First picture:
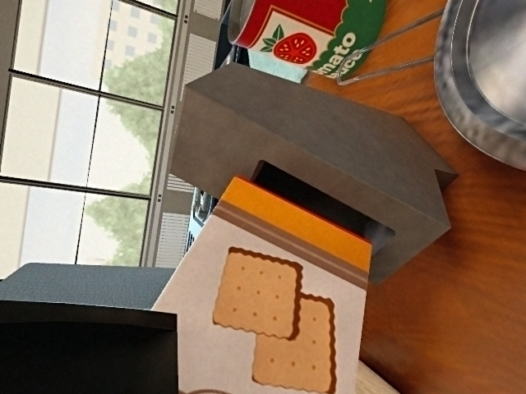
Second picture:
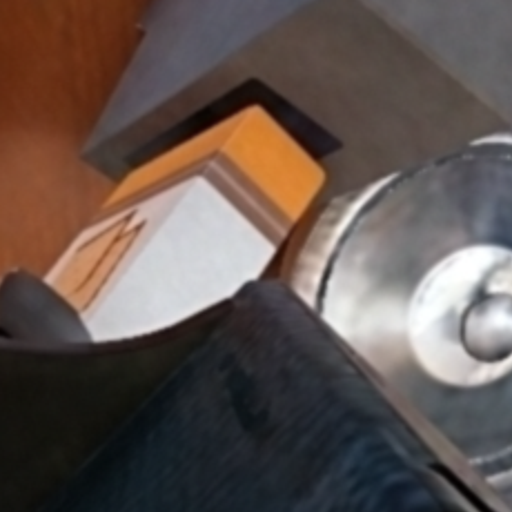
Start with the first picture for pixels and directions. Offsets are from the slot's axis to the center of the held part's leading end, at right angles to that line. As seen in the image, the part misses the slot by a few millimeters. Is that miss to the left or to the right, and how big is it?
To the left, 5.5 mm

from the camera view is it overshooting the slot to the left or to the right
to the left

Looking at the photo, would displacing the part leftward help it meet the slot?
No

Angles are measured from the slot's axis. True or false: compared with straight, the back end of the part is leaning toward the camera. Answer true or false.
false

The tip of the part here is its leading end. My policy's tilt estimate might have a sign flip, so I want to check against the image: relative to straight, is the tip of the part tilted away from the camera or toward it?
The tip is tilted toward the camera.

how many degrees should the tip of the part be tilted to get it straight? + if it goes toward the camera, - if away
-11°
